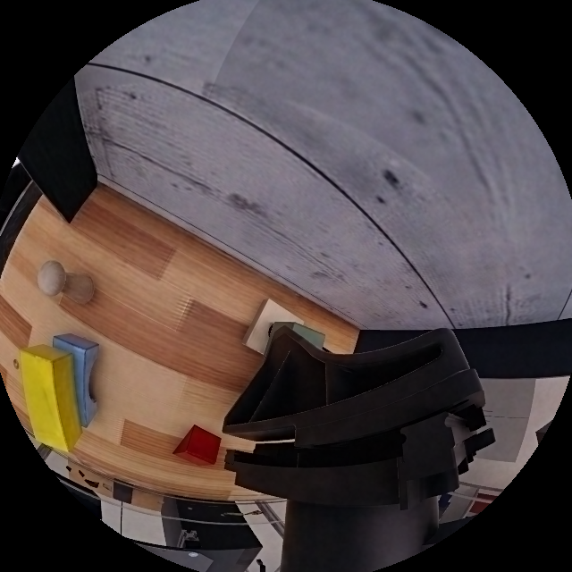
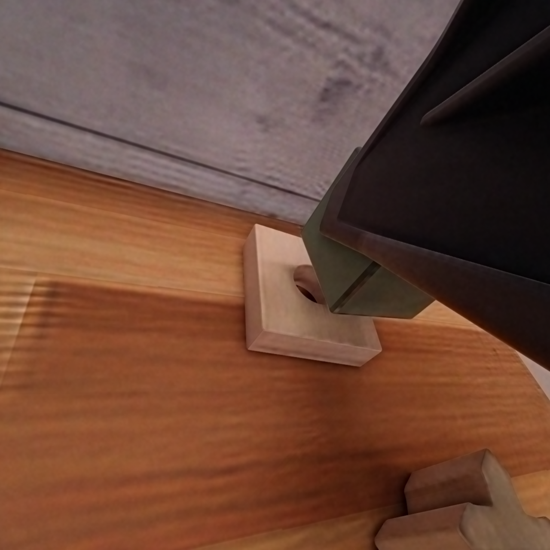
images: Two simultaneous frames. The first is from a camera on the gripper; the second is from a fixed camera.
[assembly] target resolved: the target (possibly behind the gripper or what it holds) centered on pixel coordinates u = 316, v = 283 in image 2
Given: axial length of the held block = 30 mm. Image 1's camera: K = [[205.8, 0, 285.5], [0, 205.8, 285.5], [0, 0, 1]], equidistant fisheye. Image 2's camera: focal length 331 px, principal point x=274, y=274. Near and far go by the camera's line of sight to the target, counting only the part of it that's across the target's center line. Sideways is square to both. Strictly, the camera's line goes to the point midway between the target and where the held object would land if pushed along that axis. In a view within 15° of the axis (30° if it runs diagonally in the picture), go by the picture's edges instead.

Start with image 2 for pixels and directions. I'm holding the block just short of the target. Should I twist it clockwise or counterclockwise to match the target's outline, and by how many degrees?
Clockwise, 8 degrees.
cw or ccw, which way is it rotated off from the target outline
ccw
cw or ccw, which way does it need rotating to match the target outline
cw
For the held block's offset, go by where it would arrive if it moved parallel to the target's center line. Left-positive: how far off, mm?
-7 mm
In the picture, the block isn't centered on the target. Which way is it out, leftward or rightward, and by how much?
Rightward, 7 mm
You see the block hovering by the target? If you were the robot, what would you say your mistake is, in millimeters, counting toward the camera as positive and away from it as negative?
+5 mm
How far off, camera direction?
5 mm too close to the camera.
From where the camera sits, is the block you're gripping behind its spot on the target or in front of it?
In front
